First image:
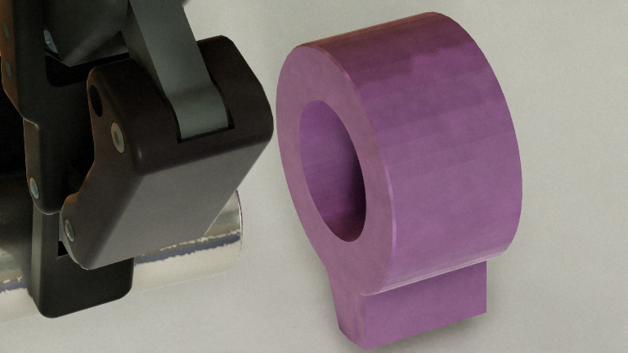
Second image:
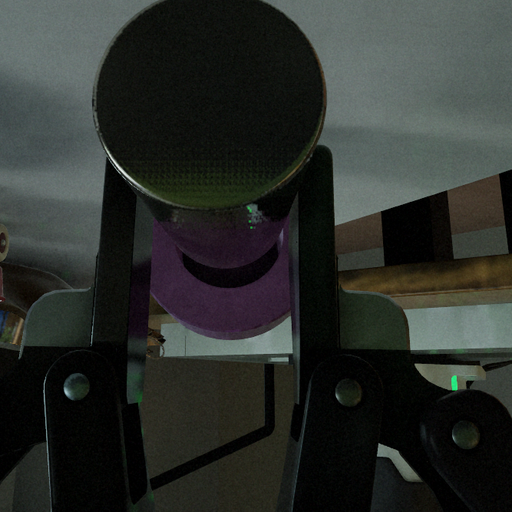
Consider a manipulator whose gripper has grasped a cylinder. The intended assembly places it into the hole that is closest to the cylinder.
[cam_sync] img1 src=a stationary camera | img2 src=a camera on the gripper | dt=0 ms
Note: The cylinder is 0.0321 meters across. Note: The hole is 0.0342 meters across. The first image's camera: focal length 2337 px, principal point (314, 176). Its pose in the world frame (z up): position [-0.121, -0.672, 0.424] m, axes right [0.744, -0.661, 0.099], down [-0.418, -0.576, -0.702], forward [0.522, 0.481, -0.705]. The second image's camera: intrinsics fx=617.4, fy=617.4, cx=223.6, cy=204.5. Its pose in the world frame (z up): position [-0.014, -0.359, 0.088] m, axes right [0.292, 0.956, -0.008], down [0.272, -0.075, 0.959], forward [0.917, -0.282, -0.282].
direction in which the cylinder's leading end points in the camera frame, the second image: [0.03, 0.19, 0.98]
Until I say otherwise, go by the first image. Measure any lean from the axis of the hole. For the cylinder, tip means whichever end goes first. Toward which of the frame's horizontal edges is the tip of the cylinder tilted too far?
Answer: Toward the bottom edge
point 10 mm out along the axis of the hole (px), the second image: (227, 225)
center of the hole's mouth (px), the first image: (331, 170)
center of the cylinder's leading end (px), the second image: (225, 208)
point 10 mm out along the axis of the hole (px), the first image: (293, 181)
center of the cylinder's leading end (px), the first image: (212, 203)
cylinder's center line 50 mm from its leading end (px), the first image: (6, 247)
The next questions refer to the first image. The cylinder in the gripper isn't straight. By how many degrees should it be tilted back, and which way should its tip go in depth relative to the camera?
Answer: 4.0°, tip toward the camera
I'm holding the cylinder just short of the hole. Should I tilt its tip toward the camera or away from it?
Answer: Toward the camera.
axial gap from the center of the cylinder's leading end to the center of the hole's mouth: 30.7 mm
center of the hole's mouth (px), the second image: (228, 233)
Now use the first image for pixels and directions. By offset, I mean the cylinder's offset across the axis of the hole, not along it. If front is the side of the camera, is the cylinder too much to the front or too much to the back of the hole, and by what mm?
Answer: Too much to the front, 0.6 mm.
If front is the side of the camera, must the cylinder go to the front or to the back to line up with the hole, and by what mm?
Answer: To the back, 0.6 mm.
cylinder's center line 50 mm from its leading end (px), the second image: (217, 157)
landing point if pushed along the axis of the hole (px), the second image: (227, 235)
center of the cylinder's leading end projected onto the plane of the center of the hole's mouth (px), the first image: (332, 169)
